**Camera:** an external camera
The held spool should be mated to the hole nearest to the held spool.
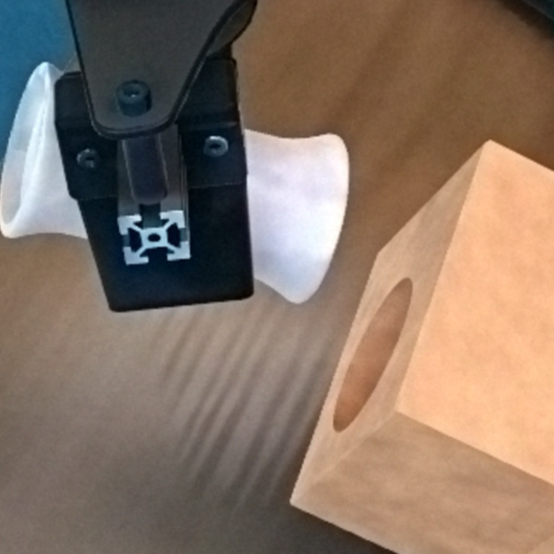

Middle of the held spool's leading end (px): [318, 219]
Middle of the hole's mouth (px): [372, 354]
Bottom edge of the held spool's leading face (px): [297, 303]
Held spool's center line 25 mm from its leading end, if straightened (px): [186, 156]
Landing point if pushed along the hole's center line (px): [425, 271]
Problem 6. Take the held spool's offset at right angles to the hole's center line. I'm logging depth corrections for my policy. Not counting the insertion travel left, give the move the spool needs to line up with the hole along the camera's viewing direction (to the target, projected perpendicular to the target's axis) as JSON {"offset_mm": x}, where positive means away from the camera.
{"offset_mm": 10.3}
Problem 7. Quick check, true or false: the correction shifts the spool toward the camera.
False
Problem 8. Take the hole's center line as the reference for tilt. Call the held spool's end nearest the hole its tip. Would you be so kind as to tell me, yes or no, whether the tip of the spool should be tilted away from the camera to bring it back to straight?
No
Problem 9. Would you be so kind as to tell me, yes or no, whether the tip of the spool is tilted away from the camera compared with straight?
Yes
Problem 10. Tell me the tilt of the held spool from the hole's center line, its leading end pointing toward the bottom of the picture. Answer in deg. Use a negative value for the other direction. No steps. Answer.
-12
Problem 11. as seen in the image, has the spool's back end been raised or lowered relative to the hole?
it's been lowered.
